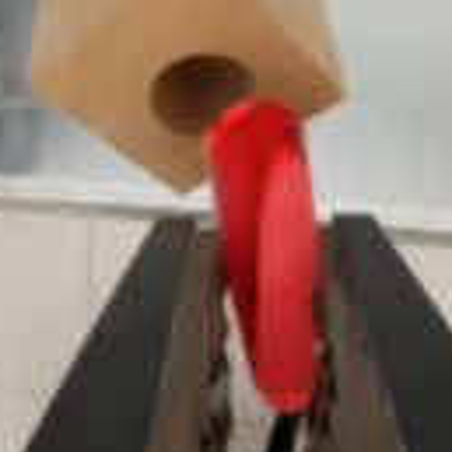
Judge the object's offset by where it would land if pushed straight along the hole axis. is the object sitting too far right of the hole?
yes
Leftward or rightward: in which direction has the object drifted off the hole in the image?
Rightward
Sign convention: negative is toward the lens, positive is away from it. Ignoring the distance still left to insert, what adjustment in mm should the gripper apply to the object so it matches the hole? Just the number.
-2
